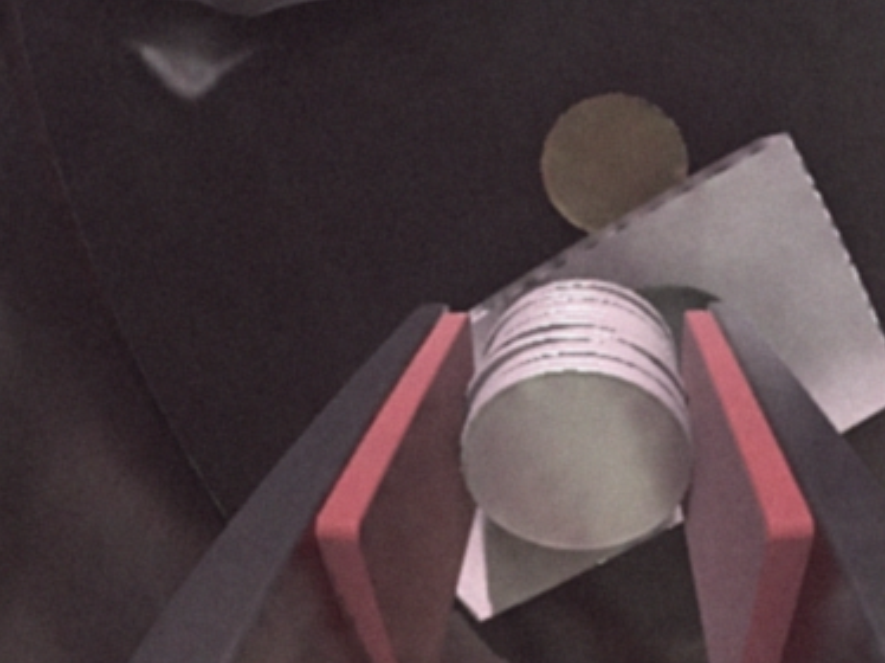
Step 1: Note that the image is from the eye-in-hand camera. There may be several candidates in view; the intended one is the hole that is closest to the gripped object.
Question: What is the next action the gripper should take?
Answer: Tilt the gripped object's rear end 3° right and 12° closer to the camera, pivoting on its leading end. Shift the gripped object 11.9 mm right and 5.9 mm farther from the camera. Then push it straight in.
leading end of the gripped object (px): (580, 366)
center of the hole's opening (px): (668, 377)
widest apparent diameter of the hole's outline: 188 px
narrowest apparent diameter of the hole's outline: 175 px
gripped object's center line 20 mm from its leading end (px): (574, 461)
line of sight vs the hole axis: 19°
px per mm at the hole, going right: 6.8
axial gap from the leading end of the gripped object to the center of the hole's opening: 7.2 mm
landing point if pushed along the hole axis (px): (581, 351)
